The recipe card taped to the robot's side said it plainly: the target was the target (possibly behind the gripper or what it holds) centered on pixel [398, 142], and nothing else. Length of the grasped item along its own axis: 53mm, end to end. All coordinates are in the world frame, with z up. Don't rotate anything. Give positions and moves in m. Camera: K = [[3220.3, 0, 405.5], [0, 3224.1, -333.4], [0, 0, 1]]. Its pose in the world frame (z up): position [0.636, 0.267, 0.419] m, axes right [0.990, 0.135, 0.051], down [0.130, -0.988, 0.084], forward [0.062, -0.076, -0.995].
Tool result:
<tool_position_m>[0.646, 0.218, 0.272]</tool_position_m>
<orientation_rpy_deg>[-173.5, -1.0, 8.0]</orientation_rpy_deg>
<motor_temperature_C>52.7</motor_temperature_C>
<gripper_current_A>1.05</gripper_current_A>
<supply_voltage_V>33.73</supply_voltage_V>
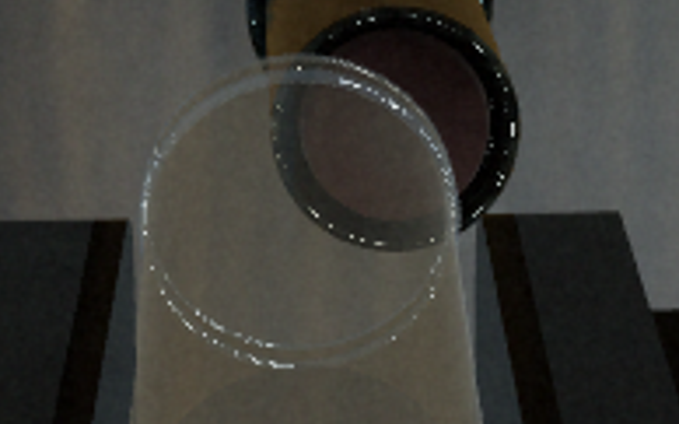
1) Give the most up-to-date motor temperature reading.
52.7 C
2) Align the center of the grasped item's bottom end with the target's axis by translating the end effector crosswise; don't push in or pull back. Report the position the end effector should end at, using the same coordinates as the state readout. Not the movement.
[0.652, 0.221, 0.272]
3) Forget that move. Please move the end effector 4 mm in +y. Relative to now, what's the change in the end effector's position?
[0.000, 0.004, 0.000]
